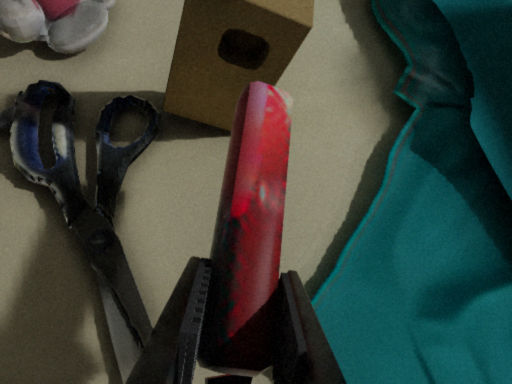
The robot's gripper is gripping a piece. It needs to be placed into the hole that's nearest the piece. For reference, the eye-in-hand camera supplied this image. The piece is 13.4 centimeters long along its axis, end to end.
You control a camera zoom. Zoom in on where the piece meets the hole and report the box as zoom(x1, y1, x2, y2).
zoom(130, 0, 440, 310)
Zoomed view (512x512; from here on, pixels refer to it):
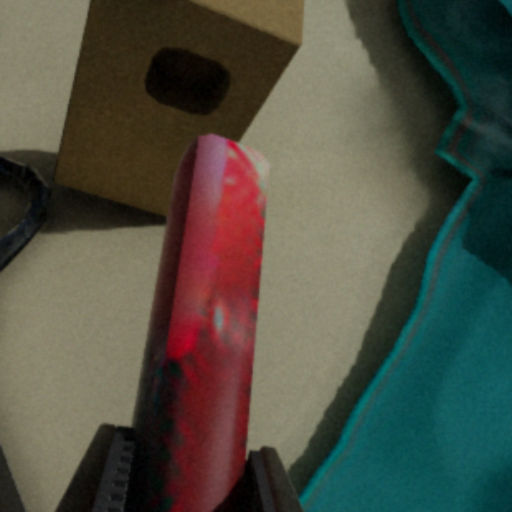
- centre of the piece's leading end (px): (224, 157)
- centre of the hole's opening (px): (187, 83)
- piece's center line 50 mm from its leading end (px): (201, 338)
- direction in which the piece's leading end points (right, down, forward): [0.11, -0.89, 0.44]
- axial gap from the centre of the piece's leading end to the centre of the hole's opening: 29.8 mm
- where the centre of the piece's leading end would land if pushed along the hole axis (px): (234, 72)
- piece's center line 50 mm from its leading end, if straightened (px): (202, 339)
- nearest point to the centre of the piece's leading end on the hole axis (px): (173, 166)

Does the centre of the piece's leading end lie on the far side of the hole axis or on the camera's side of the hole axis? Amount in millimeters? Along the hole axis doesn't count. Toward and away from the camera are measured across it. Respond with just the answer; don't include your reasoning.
camera's side, 6.4 mm
